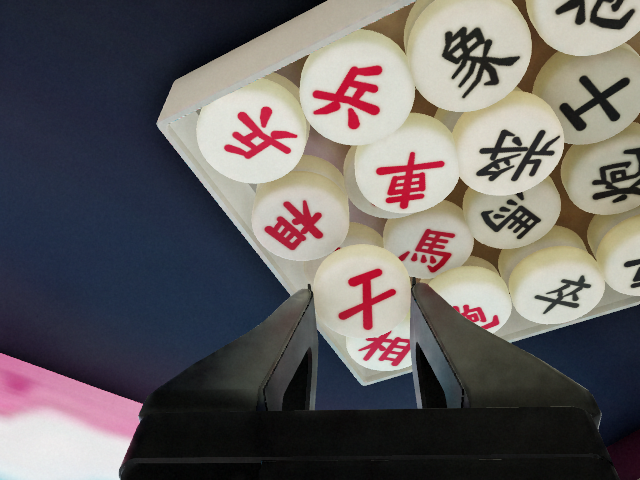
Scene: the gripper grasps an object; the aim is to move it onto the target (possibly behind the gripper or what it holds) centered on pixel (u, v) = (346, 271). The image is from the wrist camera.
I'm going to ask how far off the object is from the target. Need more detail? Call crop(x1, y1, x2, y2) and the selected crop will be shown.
crop(260, 140, 460, 340)
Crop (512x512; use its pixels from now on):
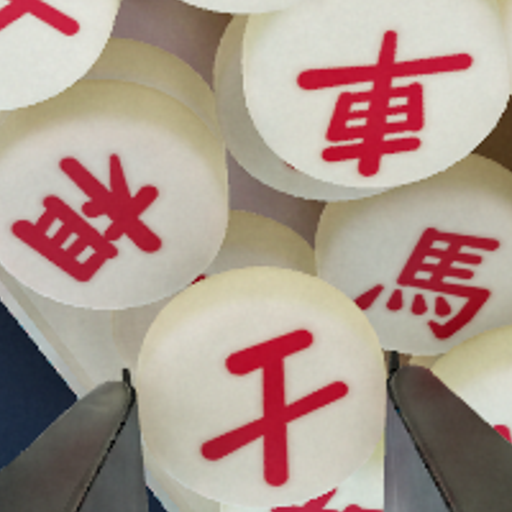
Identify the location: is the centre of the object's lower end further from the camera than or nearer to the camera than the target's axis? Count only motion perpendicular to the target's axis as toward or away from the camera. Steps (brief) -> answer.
Leading end at (259, 366), target at (220, 336)
Gap along the axis ≈ 14.8 mm
Pushed straight on, it lands at (255, 276)
Its miss has a component of 58.7 px nearer to the camera
Scale that way ≈ 6.25 px/mm
Offset = 58.7 / 6.25 = 9.4 mm
Answer: nearer
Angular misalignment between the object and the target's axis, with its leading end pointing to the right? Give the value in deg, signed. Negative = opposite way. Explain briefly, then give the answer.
Leading end at (259, 366)
10 mm back along its center line: (262, 419)
If it were straight, that would be at (263, 434)
The difference has a component of 0.5 px to the left
At about 9.68 px/mm, that's 0.5 / 9.68 = 0.1 mm
Its rear end leans asin(0.1 / 10) = 1° that way, so its leading end points to the right
Answer: 1
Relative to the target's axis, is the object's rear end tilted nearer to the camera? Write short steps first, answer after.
Leading end at (259, 366)
10 mm back along its center line: (262, 419)
If it were straight, that would be at (263, 434)
The difference has a component of 13.8 px nearer to the camera
At about 6.62 px/mm, that's 13.8 / 6.62 = 2.1 mm
Its rear end leans asin(2.1 / 10) = 12° that way, so its leading end points further from the camera
Answer: yes
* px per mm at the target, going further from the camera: 6.0
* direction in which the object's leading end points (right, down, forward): [0.03, -0.48, 0.88]
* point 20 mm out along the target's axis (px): (223, 461)
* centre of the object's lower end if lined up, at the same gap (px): (222, 426)
